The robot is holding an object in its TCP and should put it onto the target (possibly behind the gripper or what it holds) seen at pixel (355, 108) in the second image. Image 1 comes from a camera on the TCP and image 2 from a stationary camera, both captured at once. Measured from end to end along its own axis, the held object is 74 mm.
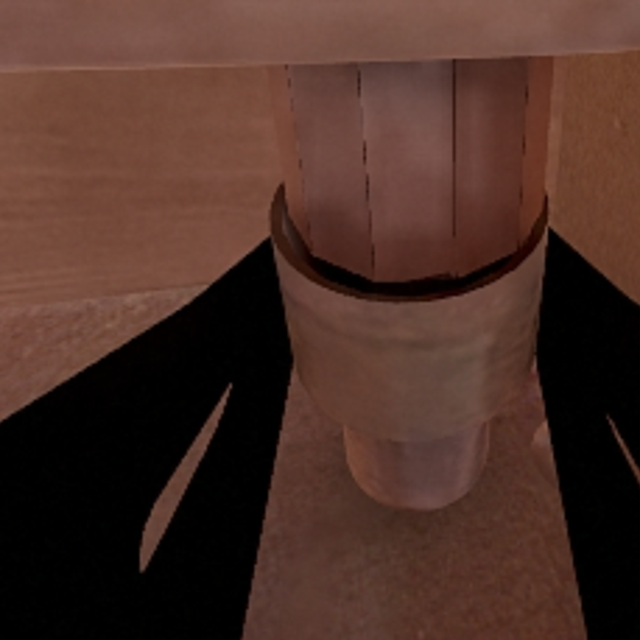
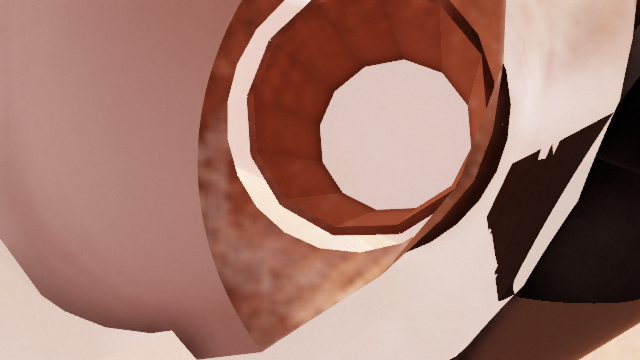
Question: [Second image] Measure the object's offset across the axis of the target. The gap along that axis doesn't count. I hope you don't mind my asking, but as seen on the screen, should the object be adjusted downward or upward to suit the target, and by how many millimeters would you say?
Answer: Upward, 1 mm
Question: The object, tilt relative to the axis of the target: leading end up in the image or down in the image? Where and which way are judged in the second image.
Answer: up
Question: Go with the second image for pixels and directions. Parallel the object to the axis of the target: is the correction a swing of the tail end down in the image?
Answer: no
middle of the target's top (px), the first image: [415, 191]
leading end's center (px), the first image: [409, 195]
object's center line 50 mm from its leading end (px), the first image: [415, 387]
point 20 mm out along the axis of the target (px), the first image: [418, 284]
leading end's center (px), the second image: [341, 114]
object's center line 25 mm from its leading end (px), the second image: [243, 71]
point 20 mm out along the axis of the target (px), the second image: [304, 70]
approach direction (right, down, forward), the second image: [0.35, 0.00, 0.94]
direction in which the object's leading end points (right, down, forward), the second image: [0.38, -0.04, 0.92]
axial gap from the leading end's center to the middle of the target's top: 2 mm
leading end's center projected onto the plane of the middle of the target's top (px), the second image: [345, 117]
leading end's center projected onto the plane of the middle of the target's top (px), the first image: [408, 185]
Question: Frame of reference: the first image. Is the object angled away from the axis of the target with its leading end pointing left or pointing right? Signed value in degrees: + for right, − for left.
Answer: 1
